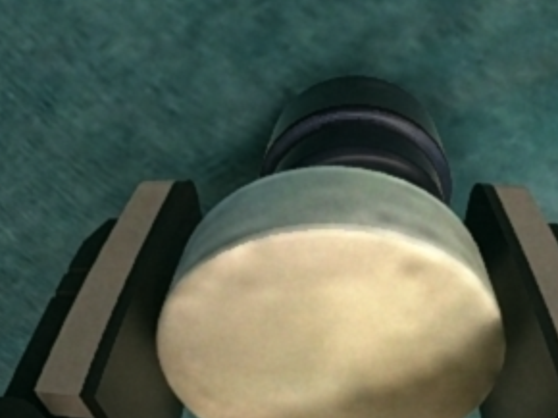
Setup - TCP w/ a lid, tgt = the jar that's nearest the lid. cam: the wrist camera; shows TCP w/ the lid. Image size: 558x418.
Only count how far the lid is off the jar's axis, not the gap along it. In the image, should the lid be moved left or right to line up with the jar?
Right
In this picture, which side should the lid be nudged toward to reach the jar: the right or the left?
It should be nudged toward the right.
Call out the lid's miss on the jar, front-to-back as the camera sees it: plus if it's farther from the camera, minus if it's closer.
-8.8 mm
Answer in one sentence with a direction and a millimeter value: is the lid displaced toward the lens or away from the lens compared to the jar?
It is displaced 8.8 mm toward the lens.
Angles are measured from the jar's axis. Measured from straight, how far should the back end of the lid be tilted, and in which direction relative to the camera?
3°, away from the camera
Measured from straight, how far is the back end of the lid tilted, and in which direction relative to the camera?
3°, toward the camera
